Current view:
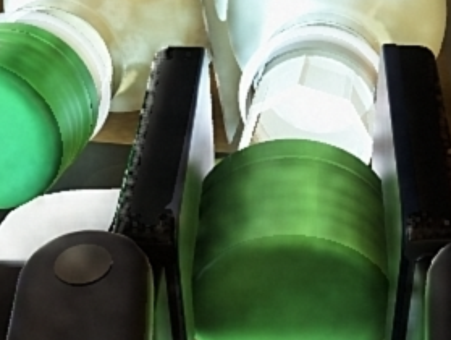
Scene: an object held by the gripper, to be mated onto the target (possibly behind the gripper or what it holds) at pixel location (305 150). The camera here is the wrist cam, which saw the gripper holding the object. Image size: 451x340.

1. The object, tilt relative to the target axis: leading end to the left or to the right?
left

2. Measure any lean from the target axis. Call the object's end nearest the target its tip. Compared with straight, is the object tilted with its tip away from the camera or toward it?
It's tilted with its tip toward the camera.

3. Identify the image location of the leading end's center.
[292, 216]

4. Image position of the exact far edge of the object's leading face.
[275, 284]

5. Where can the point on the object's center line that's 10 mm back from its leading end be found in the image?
[291, 271]

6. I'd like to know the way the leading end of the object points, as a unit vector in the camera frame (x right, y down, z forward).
[-0.01, -0.63, 0.77]

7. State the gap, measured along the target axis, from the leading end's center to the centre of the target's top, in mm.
19.9

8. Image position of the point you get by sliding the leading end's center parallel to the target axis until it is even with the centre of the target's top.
[307, 152]

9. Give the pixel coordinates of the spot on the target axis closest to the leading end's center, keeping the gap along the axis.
[290, 214]

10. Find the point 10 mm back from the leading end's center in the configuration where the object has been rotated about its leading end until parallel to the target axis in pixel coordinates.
[284, 256]
